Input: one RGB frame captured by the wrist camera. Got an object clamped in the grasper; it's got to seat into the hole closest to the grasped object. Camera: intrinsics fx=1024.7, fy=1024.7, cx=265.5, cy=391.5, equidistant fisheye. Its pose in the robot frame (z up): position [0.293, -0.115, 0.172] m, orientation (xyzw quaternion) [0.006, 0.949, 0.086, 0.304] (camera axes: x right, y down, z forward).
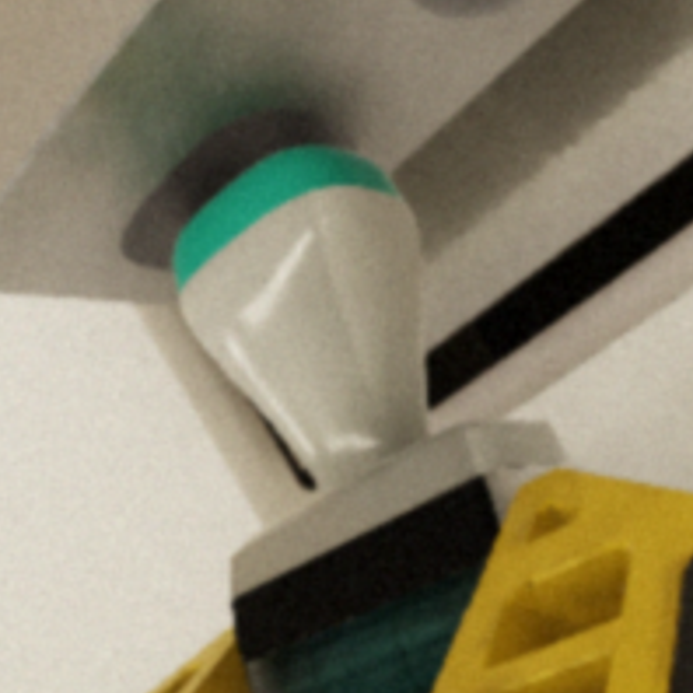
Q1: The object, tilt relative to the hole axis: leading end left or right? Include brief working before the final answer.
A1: Leading end at (269, 195)
50 mm back along its center line: (423, 590)
If it were straight, that would be at (461, 572)
The difference has a component of 41.7 px left
At about 9.54 px/mm, that's 41.7 / 9.54 = 4.4 mm
Its tail end leans asin(4.4 / 50) = 5° that way, so its leading end points right
Answer: Right

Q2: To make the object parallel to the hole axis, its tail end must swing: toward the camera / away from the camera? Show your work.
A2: If it were straight, the object would be seen about 59° from end-on
It's seen about 62° from end-on
Its tail end leans 62 - 59 = 3° away from the camera, so its leading end points toward the camera
Answer: Toward

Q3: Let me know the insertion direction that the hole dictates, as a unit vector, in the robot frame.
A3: [0.56, -0.80, -0.20]

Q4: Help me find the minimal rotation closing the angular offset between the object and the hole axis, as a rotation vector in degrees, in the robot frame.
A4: [0, -1, 5]

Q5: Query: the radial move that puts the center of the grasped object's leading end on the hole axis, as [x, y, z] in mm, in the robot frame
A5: [3.1, 2.1, 0.3]

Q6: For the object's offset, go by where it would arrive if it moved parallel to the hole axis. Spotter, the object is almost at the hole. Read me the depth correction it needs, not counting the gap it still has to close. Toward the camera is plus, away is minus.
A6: -1.8 mm

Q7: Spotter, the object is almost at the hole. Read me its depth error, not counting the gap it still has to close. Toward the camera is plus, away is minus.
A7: +1.8 mm

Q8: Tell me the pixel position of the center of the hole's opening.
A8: (240, 197)

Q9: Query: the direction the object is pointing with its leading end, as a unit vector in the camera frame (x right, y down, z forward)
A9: [-0.32, -0.89, 0.31]

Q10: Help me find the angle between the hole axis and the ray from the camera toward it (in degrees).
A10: 59°

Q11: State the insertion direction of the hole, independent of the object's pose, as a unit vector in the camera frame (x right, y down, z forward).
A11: [-0.39, -0.85, 0.36]

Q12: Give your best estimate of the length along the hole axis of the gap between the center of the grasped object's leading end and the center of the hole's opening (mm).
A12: 2.6 mm

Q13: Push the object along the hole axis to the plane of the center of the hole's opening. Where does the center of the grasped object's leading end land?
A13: (261, 178)
